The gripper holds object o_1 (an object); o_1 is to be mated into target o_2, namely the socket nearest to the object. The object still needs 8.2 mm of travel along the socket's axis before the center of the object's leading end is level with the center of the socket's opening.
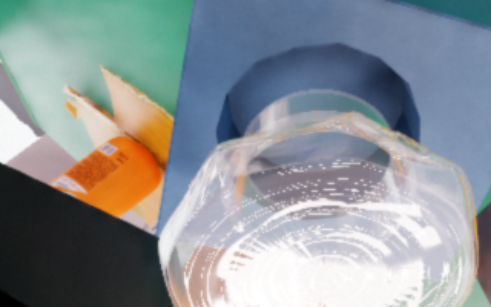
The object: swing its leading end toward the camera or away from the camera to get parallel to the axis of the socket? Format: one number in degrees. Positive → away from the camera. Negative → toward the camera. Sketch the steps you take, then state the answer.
If it were straight, the object would be seen about 34° from end-on
It's seen about 37° from end-on
Its tail end leans 37 - 34 = 3° away from the camera, so its leading end points toward the camera
Answer: 3
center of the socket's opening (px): (320, 140)
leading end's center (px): (318, 156)
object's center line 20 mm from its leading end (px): (322, 208)
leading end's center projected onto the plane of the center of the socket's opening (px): (317, 140)
